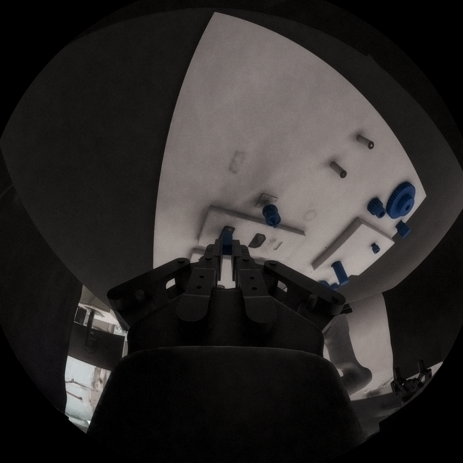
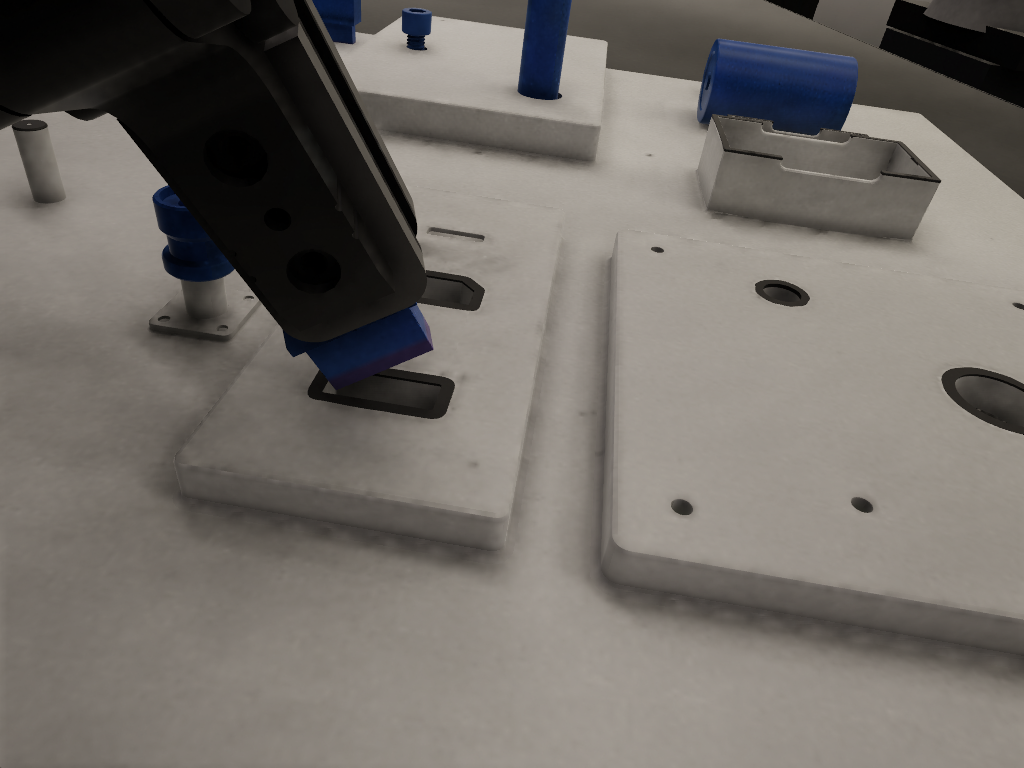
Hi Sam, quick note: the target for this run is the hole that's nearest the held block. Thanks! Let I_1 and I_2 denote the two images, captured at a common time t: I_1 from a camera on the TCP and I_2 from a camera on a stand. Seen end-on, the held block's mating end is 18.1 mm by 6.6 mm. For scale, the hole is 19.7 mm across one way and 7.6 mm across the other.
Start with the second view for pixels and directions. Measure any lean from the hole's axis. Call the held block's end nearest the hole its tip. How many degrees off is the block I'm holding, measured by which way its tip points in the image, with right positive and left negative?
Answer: 26°
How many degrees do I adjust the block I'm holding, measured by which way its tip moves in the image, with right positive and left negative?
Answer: -26°
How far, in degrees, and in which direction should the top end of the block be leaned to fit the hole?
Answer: 26° to the right
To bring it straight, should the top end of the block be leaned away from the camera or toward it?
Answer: Lean it 4 degrees away from the camera.
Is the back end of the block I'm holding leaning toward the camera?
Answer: Yes.
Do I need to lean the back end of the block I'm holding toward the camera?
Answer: No.
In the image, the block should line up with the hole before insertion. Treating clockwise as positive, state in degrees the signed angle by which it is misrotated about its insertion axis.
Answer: -18°
